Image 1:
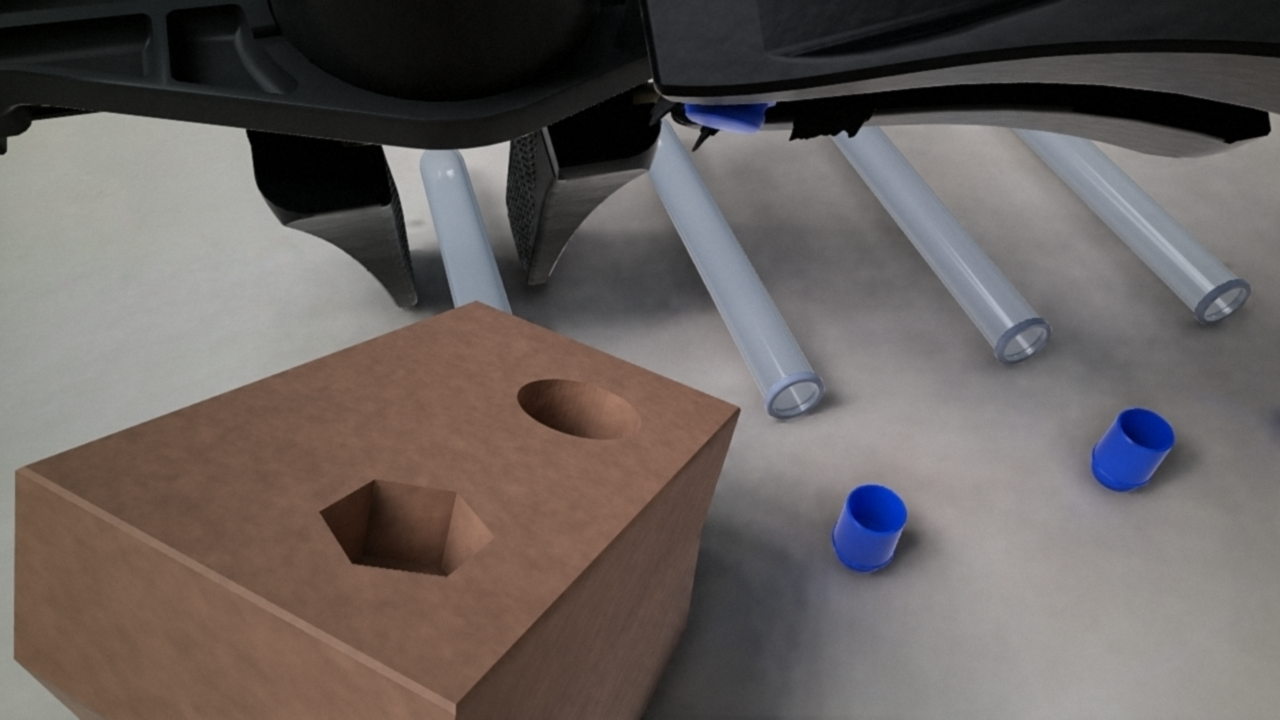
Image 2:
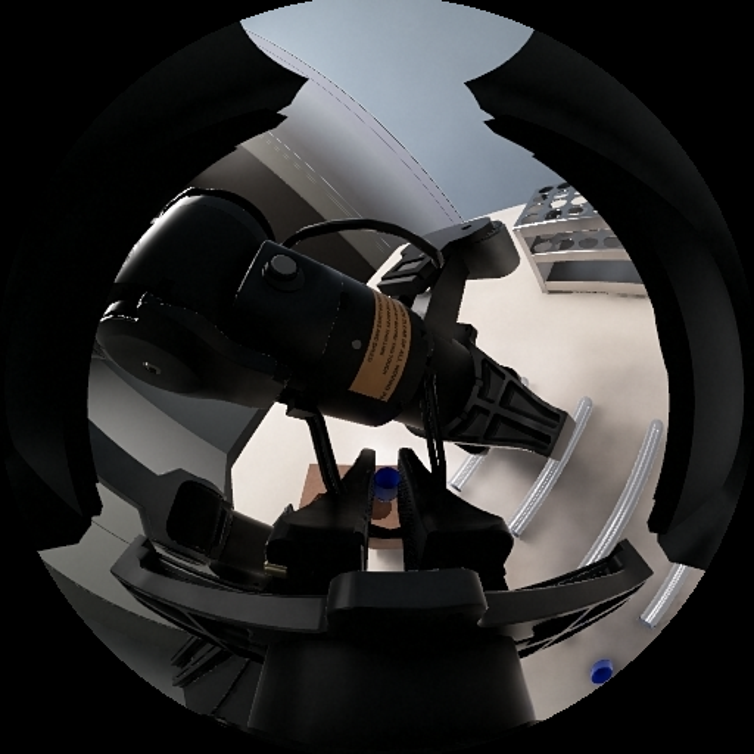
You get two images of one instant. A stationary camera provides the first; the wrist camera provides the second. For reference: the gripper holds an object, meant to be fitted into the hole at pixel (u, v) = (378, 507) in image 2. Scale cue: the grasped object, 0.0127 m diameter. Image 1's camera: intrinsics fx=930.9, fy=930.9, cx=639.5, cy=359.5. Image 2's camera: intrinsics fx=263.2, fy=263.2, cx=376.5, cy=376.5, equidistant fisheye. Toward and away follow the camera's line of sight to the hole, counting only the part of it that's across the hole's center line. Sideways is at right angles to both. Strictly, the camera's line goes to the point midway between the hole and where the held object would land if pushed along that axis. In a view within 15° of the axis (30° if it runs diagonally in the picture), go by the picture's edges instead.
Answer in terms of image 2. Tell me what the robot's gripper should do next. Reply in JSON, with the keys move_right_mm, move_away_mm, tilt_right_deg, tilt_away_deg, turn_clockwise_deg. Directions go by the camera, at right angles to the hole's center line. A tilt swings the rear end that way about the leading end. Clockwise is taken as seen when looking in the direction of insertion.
{"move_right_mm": -7.8, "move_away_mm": 11.5, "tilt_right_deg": -15, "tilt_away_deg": 2, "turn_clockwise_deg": 0}
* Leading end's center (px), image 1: (721, 125)
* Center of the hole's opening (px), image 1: (579, 407)
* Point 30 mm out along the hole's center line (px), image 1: (633, 199)
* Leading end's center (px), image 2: (385, 493)
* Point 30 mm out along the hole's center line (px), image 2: (366, 491)
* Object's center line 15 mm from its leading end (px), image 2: (387, 478)
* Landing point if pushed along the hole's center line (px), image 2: (397, 514)
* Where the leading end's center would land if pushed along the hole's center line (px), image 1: (645, 393)

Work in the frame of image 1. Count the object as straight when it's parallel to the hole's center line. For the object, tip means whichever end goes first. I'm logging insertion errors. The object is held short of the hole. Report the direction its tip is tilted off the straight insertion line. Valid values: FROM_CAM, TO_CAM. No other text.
TO_CAM

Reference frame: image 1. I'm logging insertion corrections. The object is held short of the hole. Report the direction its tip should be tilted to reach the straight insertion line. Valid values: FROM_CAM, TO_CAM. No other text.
FROM_CAM
